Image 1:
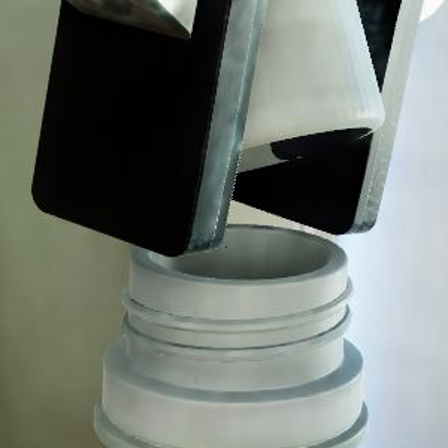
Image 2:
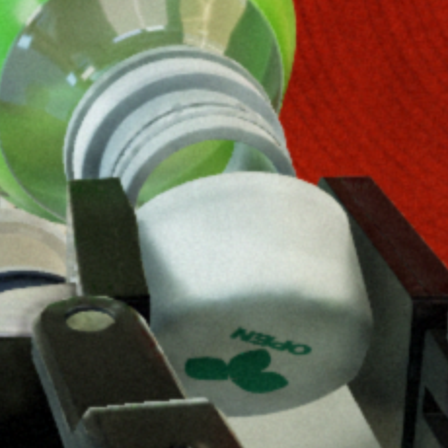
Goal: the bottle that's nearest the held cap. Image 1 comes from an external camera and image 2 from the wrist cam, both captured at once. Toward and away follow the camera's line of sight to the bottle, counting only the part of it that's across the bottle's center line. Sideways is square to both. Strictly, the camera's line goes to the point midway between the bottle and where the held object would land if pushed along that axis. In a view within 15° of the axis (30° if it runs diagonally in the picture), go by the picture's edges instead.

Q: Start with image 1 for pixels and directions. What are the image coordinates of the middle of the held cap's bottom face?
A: (261, 156)

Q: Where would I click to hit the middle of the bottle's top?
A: (240, 251)

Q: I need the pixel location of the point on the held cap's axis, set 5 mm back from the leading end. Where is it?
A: (250, 114)

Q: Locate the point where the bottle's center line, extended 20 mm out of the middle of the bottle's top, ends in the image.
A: (245, 82)

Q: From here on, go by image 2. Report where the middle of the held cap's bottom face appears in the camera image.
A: (229, 241)

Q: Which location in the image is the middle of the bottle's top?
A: (210, 210)

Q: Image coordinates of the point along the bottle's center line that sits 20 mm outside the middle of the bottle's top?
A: (257, 289)

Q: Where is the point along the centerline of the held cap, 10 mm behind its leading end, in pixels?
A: (242, 308)

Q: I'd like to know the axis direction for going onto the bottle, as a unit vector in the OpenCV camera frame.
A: [-0.14, -0.39, 0.91]

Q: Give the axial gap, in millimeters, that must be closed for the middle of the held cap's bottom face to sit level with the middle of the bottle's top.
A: 11.5 mm

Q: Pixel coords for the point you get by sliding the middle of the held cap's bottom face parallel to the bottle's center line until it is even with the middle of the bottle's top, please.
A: (204, 198)

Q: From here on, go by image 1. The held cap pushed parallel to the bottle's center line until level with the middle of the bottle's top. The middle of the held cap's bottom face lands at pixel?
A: (257, 253)

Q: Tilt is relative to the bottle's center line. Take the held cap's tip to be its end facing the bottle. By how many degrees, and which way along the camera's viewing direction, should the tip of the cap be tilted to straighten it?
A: 19° away from the camera

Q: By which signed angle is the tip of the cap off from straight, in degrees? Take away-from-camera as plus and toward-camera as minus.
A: -19°

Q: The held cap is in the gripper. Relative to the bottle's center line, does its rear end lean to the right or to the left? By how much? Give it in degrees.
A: 15 degrees left

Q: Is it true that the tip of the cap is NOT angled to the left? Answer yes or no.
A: yes

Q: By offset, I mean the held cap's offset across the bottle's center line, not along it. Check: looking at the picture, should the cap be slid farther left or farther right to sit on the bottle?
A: Farther left

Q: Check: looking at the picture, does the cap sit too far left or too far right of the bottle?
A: Too far right
